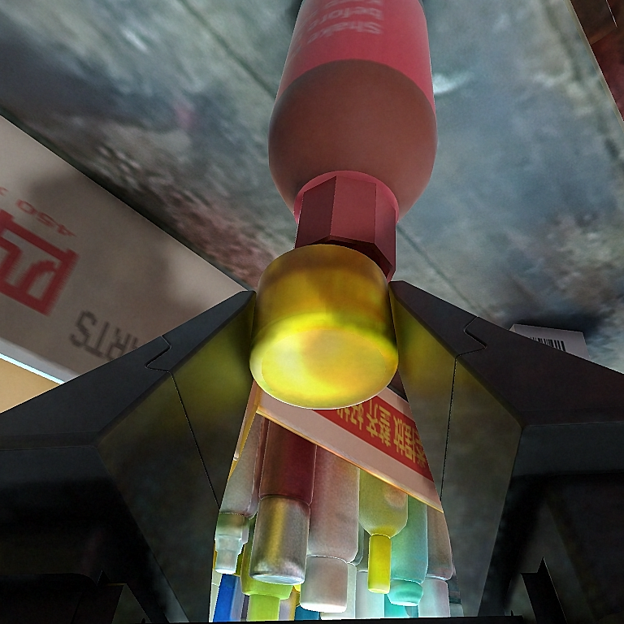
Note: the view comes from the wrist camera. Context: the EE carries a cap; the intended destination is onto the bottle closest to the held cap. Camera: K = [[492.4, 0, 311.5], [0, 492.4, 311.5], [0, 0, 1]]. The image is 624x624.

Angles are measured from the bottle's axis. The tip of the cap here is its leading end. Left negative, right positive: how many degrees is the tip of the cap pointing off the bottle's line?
-5°

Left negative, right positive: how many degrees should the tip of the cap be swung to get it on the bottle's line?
5°

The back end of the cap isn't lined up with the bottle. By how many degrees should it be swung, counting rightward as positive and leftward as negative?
-5°

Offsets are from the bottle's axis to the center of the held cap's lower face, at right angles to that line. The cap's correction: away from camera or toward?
Toward the camera.

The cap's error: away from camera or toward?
Away from the camera.

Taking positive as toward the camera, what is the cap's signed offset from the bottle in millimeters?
-1.8 mm

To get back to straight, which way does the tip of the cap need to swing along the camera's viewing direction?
Toward the camera

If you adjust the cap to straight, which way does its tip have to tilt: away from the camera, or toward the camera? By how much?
Toward the camera, 8 degrees

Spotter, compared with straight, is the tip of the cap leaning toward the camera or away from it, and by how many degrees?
Away from the camera, 8°

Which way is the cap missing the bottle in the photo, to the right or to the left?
It's missing it to the left.

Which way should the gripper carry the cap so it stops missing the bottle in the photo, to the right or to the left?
It should carry it to the right.

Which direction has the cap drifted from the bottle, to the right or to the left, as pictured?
It has drifted to the left.
